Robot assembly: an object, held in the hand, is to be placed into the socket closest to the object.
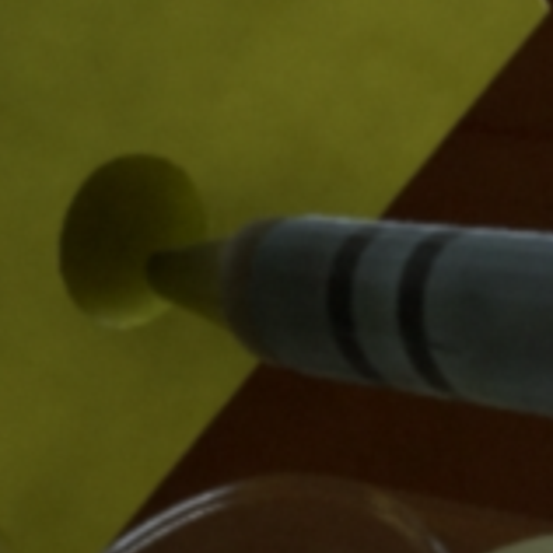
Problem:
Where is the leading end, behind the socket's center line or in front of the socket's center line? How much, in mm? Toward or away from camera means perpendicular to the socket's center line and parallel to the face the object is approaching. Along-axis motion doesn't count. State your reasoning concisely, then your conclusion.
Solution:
Leading end at (163, 273), socket at (135, 238)
Gap along the axis ≈ 1.5 mm
Pushed straight in, it lands at (145, 266)
Its miss has a component of 20.6 px away from the viewer
Scale that way ≈ 14.61 px/mm
Offset = 20.6 / 14.61 = 1.4 mm
Answer: 1.4 mm behind
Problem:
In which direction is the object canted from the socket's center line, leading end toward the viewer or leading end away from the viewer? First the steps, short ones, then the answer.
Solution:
If it were straight, the object would be seen about 42° from end-on
It's seen about 30° from end-on
Its tail end leans 42 - 30 = 12° toward the viewer, so its leading end points away from the viewer
Answer: away
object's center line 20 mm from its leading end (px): (378, 296)
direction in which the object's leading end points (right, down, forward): [-0.71, -0.01, 0.70]
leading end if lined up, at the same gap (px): (152, 245)
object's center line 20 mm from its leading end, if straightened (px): (424, 376)
